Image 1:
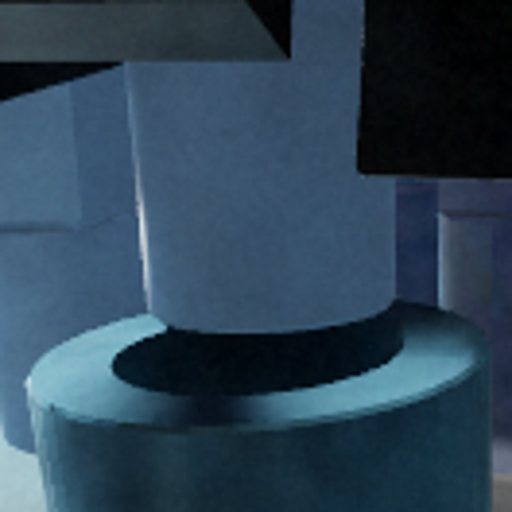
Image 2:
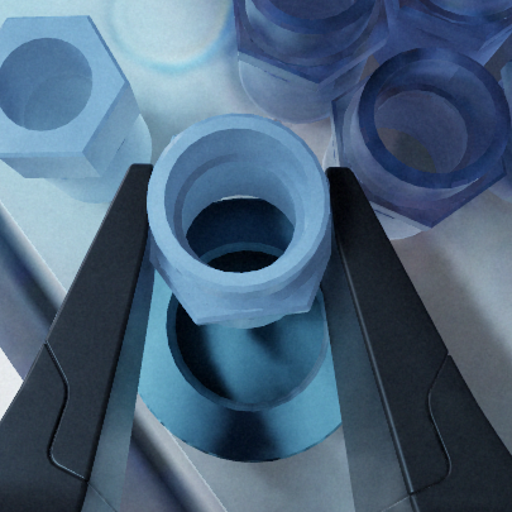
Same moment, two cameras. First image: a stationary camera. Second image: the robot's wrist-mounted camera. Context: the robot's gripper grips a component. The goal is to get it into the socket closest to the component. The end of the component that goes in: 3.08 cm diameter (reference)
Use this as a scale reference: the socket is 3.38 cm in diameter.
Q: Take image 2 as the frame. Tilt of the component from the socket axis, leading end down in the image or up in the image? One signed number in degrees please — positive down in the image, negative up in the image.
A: 2.3
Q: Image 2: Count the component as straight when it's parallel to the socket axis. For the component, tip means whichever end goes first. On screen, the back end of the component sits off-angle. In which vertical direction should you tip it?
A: Down
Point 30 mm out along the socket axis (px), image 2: (243, 322)
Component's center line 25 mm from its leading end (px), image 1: (260, 94)
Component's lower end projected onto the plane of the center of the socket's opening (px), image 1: (272, 318)
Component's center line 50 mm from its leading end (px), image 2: (237, 206)
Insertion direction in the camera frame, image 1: [0.08, 0.90, 0.42]
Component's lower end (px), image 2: (241, 252)
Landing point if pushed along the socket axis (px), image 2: (241, 253)
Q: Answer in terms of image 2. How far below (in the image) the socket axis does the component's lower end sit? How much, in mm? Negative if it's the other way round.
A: -14.5
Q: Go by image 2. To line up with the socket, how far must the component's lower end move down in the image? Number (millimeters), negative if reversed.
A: 14.5
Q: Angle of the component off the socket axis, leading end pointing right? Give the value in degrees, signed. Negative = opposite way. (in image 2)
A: -0.9
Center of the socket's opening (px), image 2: (247, 324)
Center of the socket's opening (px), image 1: (257, 350)
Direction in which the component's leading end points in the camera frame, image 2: [0.10, 0.30, 0.95]
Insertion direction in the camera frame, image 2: [0.11, 0.26, 0.96]
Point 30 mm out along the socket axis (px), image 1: (233, 74)
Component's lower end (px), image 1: (272, 306)
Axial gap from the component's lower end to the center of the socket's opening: 1.4 mm
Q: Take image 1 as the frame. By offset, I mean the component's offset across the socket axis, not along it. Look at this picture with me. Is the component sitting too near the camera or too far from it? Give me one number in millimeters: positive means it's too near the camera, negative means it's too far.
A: -14.4 mm
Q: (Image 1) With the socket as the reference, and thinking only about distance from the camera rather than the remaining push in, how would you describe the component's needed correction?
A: Closer to the camera
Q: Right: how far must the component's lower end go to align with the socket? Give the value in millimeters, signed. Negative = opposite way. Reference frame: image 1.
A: -2.2
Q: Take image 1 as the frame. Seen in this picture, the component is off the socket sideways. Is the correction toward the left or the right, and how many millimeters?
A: Toward the left, 2.2 mm
